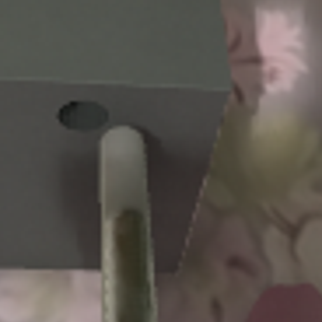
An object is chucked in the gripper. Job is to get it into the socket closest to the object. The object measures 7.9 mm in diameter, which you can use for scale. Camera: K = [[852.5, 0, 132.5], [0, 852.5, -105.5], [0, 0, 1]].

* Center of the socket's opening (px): (83, 116)
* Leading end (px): (122, 143)
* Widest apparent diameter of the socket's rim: 51 px
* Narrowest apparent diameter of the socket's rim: 31 px
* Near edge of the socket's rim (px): (82, 100)
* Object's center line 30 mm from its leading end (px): (127, 279)
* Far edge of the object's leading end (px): (121, 159)
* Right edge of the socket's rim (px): (108, 115)
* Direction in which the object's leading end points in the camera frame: [-0.04, -0.43, 0.90]
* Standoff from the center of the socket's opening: 5.8 mm
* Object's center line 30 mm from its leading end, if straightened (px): (125, 307)
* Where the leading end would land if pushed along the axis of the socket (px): (121, 116)
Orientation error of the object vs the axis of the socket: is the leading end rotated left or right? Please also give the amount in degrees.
Left, 0.5°
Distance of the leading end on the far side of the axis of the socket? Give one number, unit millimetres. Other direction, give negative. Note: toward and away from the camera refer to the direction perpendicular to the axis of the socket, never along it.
0.3
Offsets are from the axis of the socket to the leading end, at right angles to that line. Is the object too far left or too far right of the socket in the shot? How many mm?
Right, 7.3 mm
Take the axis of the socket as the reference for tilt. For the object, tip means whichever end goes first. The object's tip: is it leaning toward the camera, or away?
away
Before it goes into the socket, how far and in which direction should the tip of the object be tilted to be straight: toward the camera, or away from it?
13.6° toward the camera
